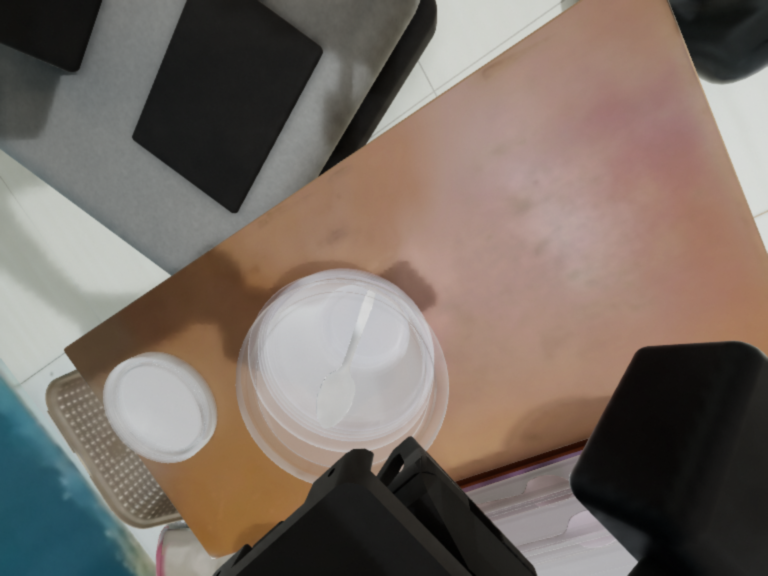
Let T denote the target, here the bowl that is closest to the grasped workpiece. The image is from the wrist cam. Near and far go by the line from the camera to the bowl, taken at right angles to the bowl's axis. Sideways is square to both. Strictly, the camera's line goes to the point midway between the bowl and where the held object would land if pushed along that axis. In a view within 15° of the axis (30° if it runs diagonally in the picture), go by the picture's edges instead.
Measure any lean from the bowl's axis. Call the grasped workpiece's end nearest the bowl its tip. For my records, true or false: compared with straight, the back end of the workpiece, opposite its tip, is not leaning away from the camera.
True

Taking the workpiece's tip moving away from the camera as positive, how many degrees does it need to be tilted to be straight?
-9°

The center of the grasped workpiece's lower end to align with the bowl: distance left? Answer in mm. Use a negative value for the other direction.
7.2

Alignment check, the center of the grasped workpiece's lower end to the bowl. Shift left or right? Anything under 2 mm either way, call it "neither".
Left

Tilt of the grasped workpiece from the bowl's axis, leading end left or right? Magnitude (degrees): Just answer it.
Left, 1 degree
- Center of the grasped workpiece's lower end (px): (342, 382)
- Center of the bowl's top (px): (335, 369)
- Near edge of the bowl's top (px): (384, 289)
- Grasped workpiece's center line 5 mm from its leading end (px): (340, 386)
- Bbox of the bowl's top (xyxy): [247, 274, 433, 453]
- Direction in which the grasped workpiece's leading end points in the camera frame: [0.06, -0.08, 0.99]
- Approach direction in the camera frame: [0.15, -0.20, 0.97]
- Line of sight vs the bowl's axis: 32 degrees
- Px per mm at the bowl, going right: 1.7
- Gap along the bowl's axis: 9.8 mm
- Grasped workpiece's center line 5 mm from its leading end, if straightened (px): (339, 387)
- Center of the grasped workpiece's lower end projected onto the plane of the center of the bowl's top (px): (346, 374)
